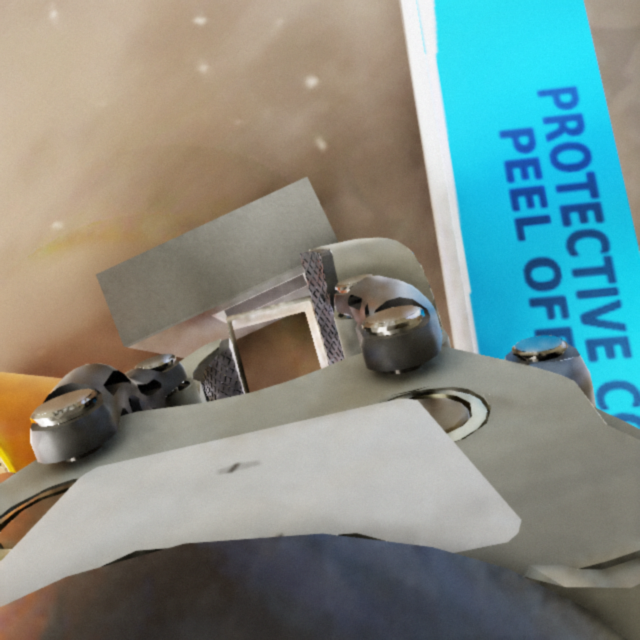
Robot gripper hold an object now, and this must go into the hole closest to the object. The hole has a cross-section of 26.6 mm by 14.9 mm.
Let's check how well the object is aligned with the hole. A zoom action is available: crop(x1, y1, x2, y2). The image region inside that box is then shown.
crop(190, 260, 350, 420)
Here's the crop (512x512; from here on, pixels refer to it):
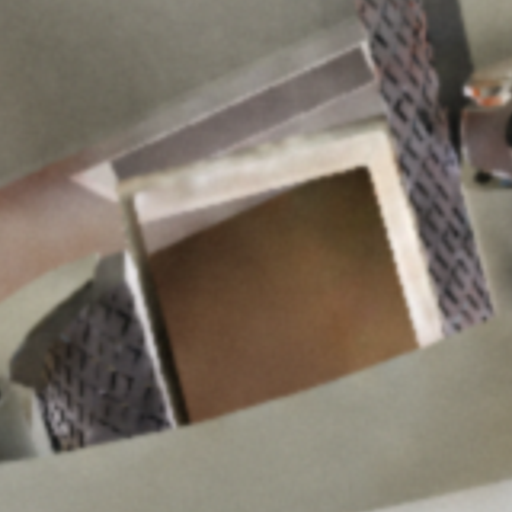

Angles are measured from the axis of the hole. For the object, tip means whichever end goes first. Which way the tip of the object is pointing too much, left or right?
It points too much to the right.

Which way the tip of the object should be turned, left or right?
It should be turned to the left.

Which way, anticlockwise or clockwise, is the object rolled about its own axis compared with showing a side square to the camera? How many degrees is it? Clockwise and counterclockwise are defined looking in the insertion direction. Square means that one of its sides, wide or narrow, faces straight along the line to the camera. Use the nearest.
5° clockwise

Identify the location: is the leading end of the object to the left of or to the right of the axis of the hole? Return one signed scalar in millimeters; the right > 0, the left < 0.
0

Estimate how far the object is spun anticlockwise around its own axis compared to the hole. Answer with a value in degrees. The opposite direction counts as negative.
-12

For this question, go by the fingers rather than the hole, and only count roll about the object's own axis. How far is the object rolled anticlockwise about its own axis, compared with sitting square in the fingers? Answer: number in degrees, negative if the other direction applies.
-10
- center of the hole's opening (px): (236, 124)
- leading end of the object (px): (253, 163)
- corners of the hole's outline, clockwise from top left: (82, 173), (360, 45), (376, 80), (124, 196)
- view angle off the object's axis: 78°
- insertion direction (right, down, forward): [-0.41, -0.90, 0.15]
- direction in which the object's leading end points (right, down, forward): [-0.28, -0.94, 0.17]
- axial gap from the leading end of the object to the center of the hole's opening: 4 mm
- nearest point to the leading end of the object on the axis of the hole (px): (253, 163)
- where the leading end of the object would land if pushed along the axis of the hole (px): (236, 124)
